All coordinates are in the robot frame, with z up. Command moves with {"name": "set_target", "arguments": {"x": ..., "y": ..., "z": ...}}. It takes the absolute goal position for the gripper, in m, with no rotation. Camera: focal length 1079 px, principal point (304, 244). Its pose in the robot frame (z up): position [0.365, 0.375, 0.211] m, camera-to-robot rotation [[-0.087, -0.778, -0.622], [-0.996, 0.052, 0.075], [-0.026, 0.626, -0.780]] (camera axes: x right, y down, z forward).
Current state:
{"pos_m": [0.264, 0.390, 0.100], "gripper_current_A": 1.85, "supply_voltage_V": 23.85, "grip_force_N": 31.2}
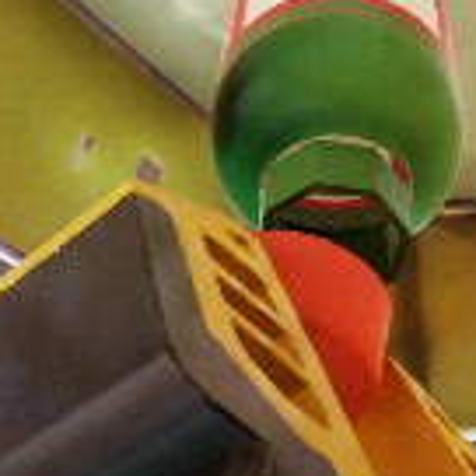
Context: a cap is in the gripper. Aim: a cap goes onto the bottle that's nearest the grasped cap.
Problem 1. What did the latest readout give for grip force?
31.2 N

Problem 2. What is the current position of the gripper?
[0.264, 0.390, 0.100]

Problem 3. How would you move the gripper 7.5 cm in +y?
{"name": "set_target", "arguments": {"x": 0.264, "y": 0.465, "z": 0.100}}

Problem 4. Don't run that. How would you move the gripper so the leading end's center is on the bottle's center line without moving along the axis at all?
{"name": "set_target", "arguments": {"x": 0.269, "y": 0.384, "z": 0.100}}
